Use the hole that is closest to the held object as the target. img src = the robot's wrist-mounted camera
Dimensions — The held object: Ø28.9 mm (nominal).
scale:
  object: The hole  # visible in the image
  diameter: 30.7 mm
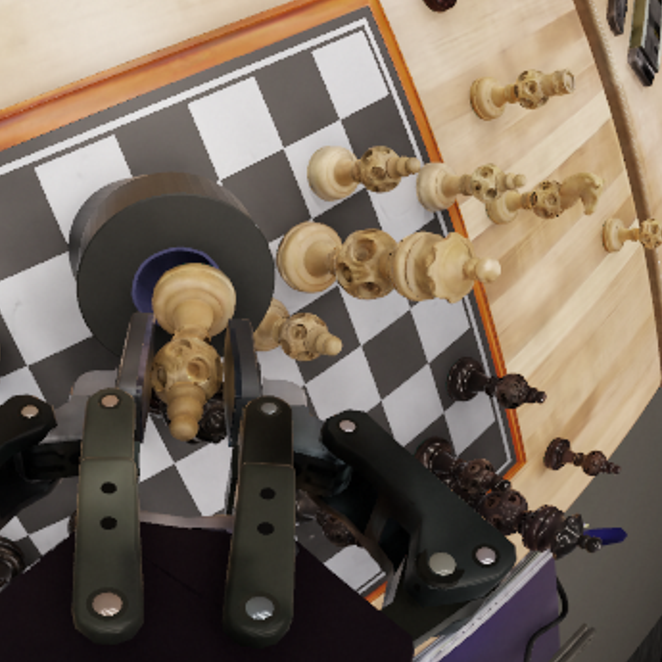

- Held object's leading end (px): (194,295)
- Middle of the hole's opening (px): (177,288)
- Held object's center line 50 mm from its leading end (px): (188,391)
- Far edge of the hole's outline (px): (187,323)
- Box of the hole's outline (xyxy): [135, 250, 219, 325]
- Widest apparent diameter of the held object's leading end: 81 px
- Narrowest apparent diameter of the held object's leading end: 66 px
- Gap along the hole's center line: 7.0 mm
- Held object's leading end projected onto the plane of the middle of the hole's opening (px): (191,287)
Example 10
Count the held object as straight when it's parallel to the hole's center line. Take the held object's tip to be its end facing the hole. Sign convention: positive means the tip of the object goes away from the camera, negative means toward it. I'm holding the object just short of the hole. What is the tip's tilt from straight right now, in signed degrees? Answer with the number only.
-4
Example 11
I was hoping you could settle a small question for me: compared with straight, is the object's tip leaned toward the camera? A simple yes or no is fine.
Yes
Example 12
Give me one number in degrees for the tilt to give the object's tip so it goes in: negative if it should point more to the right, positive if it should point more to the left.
+11°
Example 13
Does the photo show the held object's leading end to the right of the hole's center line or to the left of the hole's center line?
Right
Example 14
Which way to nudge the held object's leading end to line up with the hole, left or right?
Left
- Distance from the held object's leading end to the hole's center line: 5.1 mm
